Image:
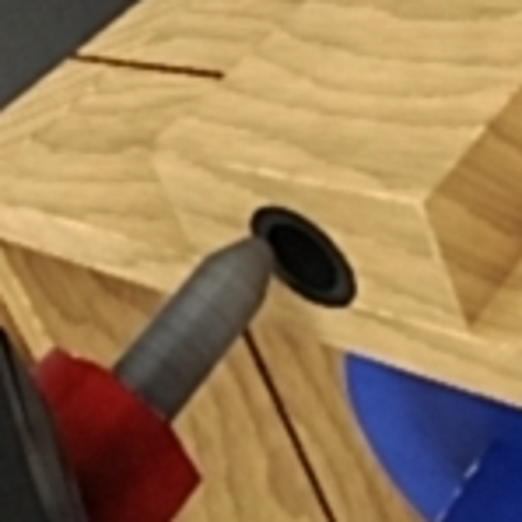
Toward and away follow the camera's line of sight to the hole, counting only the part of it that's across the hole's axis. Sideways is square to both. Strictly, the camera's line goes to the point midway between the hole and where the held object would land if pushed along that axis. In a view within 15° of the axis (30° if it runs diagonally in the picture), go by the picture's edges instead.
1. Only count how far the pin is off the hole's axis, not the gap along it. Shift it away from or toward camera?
Away

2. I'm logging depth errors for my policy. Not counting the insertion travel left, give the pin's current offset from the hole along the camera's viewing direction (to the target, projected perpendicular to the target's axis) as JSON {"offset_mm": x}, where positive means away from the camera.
{"offset_mm": -2}

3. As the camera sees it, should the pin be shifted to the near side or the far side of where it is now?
the far side

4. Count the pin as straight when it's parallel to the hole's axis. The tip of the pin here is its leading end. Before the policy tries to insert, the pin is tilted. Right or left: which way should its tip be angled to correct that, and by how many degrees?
Right, 3 degrees

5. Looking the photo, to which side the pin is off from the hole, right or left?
Left
